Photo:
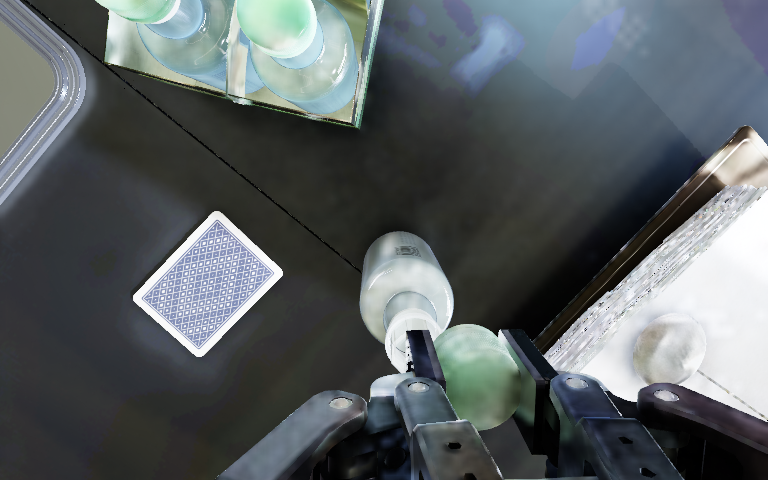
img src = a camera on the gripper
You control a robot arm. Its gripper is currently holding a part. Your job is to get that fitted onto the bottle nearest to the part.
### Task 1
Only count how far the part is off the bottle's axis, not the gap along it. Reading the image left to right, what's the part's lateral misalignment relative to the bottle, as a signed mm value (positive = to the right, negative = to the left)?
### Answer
+15.5 mm

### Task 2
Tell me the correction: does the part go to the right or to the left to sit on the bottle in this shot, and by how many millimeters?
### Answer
To the left, 15.5 millimeters

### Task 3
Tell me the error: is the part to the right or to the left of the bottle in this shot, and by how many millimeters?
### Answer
To the right, 15.5 millimeters

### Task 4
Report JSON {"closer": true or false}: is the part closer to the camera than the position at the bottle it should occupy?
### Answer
{"closer": true}

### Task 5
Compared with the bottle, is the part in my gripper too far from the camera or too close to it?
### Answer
It's too close to the camera.

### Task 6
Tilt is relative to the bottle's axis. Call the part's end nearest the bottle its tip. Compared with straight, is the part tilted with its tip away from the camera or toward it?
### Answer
It's tilted with its tip toward the camera.

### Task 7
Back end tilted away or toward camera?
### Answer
away
